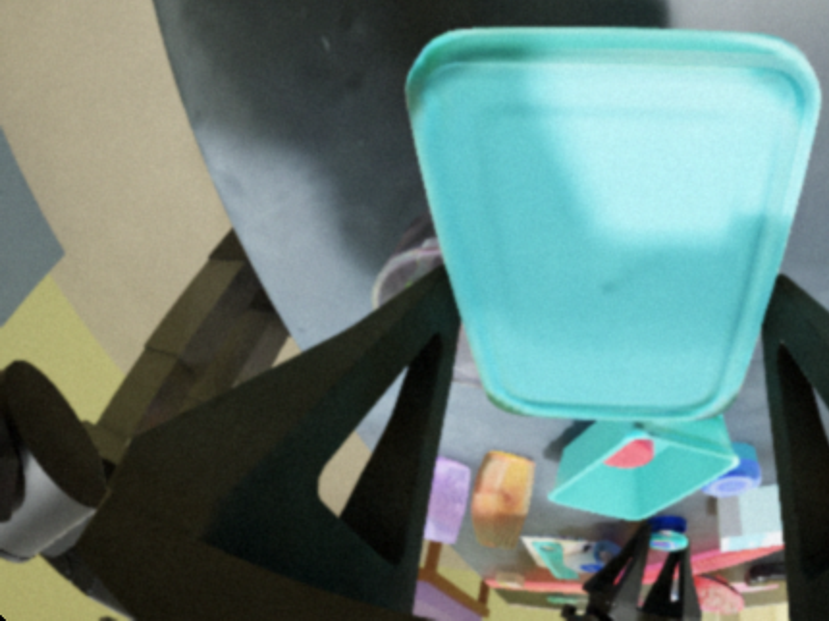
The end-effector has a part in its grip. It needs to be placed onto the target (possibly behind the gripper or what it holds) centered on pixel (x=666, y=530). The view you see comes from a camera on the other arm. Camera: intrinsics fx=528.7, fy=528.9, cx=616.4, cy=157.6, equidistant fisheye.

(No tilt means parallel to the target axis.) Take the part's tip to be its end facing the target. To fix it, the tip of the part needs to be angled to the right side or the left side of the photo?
It needs to be angled to the left side.

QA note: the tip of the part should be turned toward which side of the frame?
Left

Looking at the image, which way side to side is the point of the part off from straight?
Right
